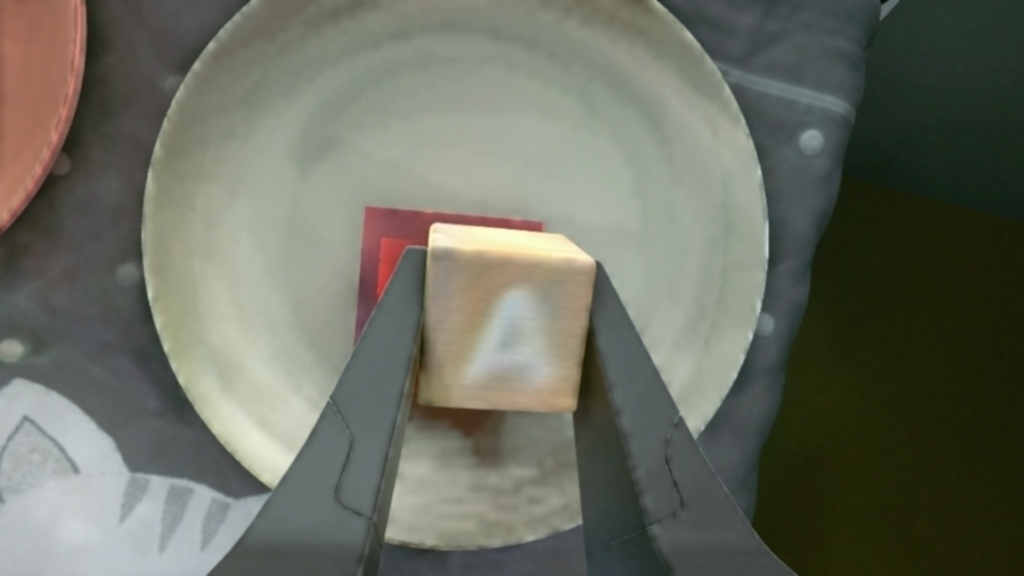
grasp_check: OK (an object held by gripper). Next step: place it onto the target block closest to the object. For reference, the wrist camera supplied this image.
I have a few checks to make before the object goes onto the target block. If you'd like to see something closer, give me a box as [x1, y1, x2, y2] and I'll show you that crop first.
[280, 30, 750, 500]
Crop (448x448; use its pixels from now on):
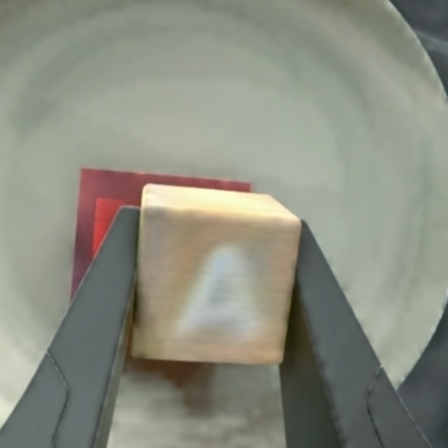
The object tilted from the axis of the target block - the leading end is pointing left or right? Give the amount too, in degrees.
4° left
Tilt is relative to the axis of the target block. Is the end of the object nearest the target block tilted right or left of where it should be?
left
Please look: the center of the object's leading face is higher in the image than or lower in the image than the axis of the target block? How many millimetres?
3.6 mm higher
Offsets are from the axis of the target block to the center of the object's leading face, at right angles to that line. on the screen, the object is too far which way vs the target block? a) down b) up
b
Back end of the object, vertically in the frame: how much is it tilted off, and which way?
12°, down
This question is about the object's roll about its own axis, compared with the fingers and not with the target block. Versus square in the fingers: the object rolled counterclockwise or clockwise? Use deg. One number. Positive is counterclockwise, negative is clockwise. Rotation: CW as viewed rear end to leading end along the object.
-1
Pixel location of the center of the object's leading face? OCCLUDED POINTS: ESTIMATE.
(202, 251)
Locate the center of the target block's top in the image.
(154, 265)
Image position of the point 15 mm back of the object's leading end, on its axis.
(208, 269)
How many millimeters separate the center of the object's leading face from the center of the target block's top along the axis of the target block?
Hard to tell from nearly end-on: about 0 to 9 mm. A side view would help.
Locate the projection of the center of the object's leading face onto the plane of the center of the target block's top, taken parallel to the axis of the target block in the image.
(202, 250)
